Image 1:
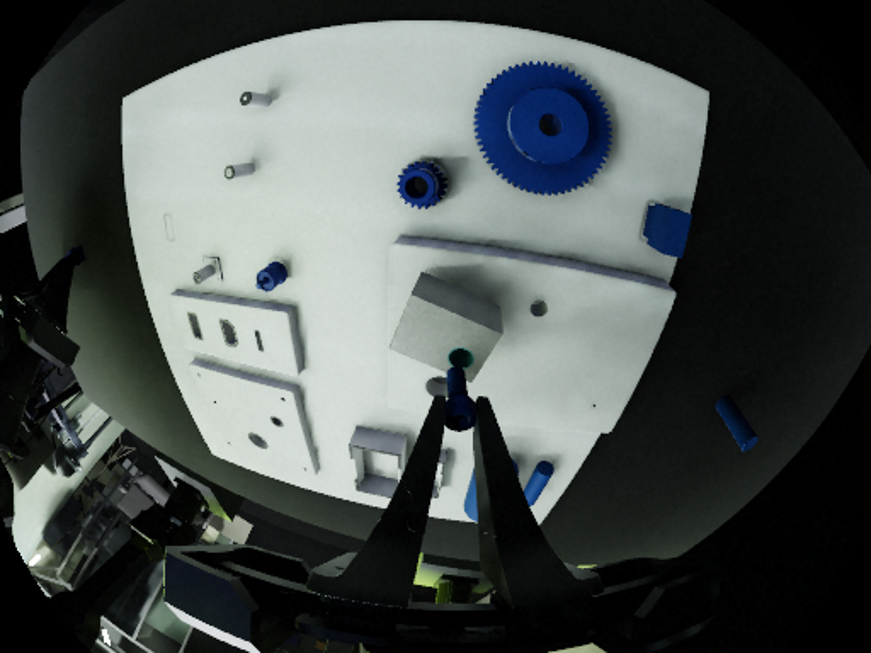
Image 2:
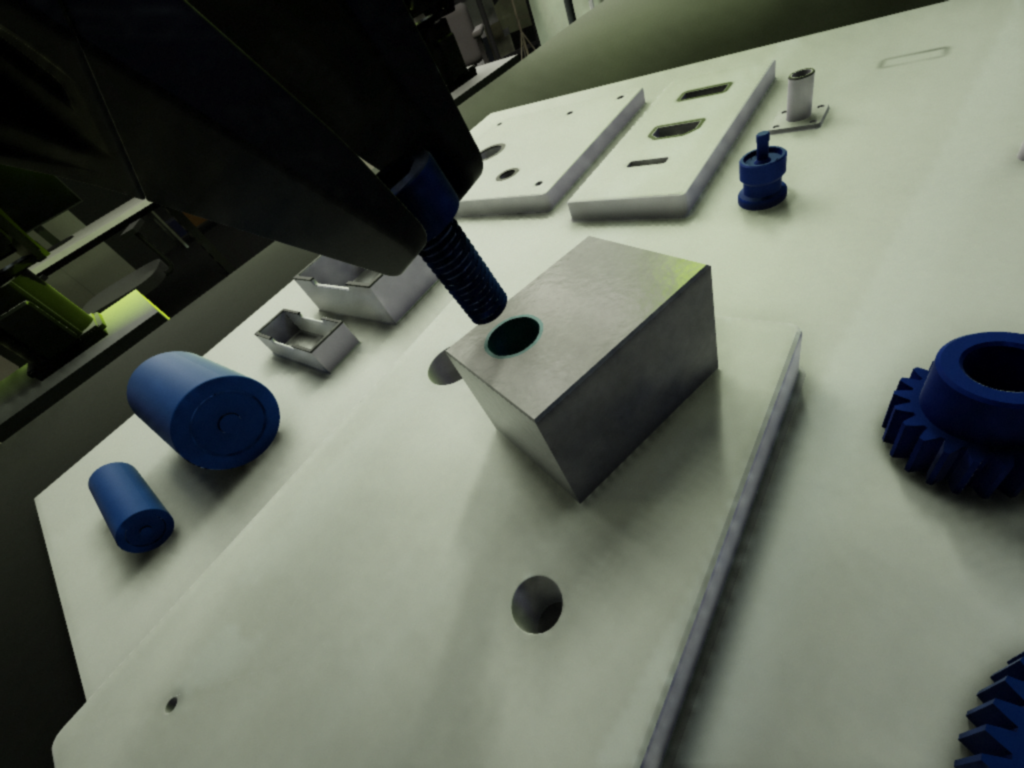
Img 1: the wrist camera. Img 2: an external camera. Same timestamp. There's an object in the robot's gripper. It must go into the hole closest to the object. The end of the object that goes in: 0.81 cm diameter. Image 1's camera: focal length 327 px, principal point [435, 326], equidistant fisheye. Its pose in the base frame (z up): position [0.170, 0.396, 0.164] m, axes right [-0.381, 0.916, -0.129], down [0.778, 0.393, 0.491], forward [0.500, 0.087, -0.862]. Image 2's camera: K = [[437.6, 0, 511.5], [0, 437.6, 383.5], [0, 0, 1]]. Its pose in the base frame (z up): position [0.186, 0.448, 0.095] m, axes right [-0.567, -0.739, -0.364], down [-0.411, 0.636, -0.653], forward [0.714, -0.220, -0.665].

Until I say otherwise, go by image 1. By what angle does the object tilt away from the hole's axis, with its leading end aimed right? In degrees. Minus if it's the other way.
-9
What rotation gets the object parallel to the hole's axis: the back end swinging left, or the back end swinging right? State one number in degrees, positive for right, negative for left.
-9
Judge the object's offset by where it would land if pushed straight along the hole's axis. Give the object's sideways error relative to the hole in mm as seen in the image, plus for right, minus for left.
-1.5 mm
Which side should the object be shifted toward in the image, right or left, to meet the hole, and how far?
Right, 1.5 mm
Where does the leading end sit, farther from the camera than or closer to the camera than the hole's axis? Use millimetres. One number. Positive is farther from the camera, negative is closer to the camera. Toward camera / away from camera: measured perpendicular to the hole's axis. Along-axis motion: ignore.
4.4
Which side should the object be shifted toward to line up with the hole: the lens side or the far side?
the lens side
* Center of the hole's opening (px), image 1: [460, 358]
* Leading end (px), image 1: [455, 372]
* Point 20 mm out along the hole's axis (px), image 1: [457, 388]
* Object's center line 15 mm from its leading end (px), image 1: [458, 396]
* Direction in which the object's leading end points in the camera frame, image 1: [-0.02, -0.52, 0.85]
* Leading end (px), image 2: [489, 308]
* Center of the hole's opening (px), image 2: [513, 335]
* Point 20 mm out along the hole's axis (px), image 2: [467, 243]
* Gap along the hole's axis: 4.9 mm
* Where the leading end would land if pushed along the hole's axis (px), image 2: [499, 327]
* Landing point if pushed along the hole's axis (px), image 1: [456, 366]
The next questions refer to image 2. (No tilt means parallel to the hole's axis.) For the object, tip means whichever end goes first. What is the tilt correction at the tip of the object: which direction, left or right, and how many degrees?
Left, 7°
